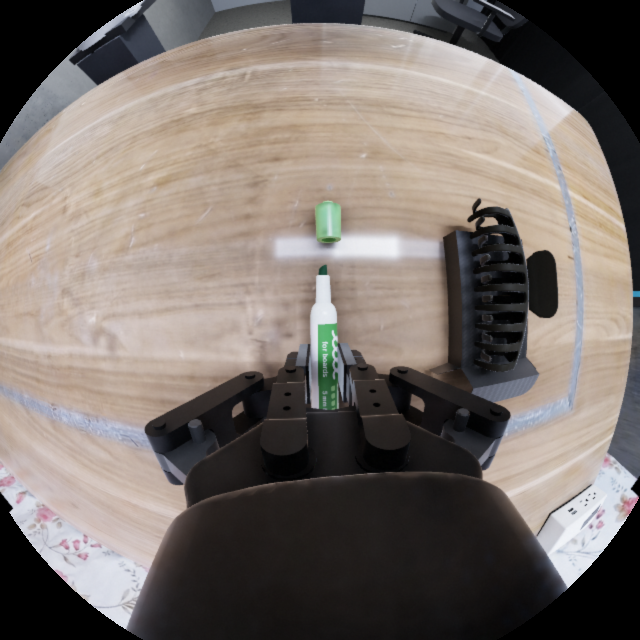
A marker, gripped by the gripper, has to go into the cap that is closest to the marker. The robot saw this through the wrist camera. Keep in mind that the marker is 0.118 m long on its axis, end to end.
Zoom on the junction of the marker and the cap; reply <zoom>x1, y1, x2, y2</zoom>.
<zoom>260, 210, 380, 330</zoom>
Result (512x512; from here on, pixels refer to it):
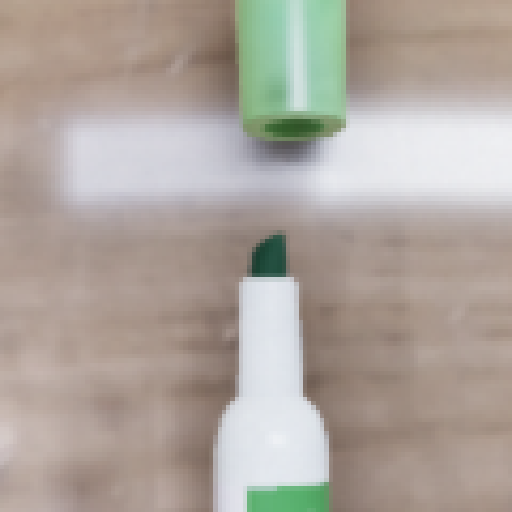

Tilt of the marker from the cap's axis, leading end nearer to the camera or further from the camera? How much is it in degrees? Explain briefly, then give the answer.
If it were straight, the marker would be seen about 80° from end-on
It's seen about 83° from end-on
Its tail end leans 83 - 80 = 3° further from the camera, so its leading end points nearer to the camera
Answer: Nearer, 3°

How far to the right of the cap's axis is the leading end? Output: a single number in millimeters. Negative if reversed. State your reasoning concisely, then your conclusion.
Leading end at (273, 232), cap at (294, 127)
Gap along the axis ≈ 17.4 mm
Pushed straight in, it lands at (270, 114)
Its miss has a component of 23.0 px to the left
Scale that way ≈ 6.83 px/mm
Offset = 23.0 / 6.83 = 3.4 mm
Answer: -3.4
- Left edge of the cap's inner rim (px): (261, 128)
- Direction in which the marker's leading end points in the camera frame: [-0.02, -1.00, -0.10]
